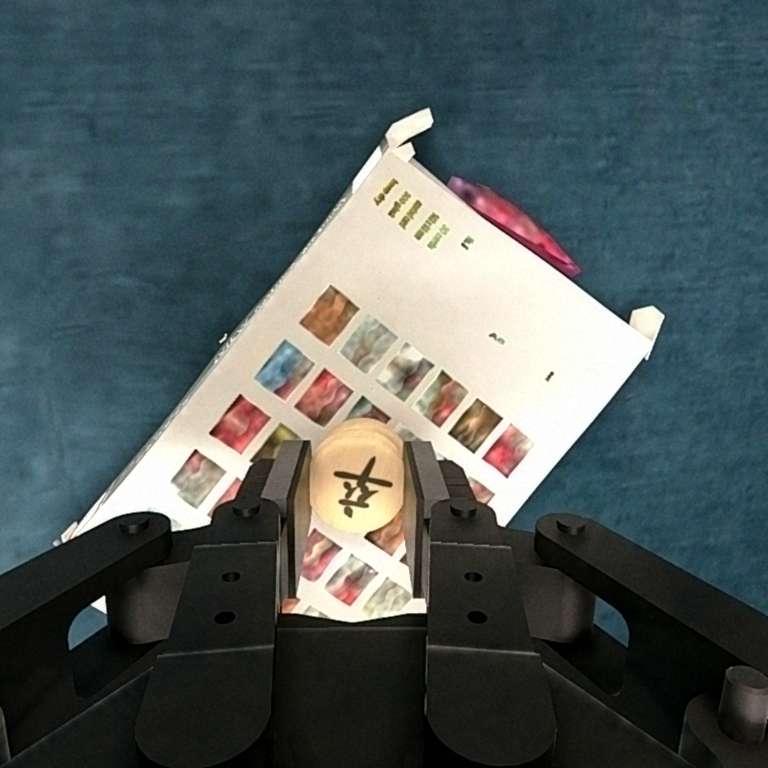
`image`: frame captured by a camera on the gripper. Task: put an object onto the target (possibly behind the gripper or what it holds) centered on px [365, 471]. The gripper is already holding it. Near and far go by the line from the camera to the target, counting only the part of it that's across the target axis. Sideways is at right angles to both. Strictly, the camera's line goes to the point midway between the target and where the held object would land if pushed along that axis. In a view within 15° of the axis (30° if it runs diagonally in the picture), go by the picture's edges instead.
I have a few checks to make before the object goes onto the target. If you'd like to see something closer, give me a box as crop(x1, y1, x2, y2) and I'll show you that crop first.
crop(220, 400, 450, 630)
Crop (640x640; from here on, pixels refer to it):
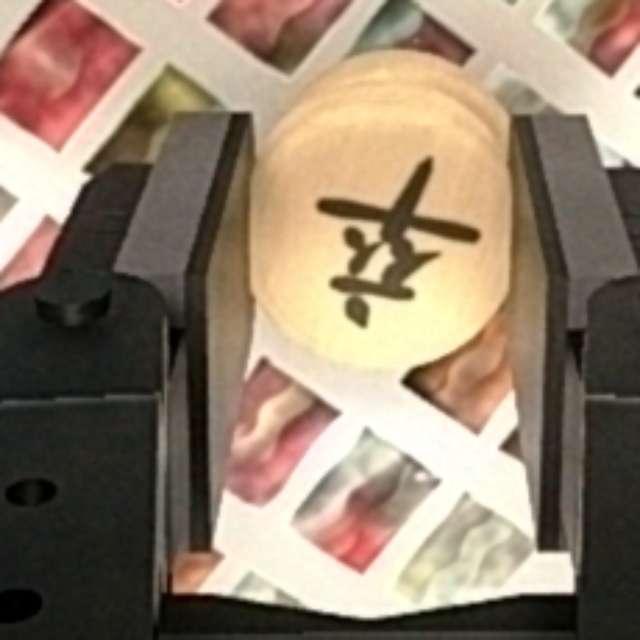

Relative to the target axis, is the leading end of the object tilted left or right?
Right

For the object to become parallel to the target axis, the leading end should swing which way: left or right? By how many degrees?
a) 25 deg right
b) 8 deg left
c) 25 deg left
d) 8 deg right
b

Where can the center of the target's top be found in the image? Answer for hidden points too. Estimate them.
(403, 197)

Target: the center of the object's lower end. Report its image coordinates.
(381, 205)

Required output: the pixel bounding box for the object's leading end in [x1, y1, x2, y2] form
[247, 75, 514, 332]

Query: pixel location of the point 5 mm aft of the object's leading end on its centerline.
(380, 223)

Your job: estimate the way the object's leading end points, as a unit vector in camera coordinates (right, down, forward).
[-0.03, -0.18, 0.98]

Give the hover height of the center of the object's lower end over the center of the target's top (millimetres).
1.8

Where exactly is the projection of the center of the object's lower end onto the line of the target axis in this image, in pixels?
(406, 203)

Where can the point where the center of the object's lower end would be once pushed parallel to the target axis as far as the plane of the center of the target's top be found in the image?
(378, 199)
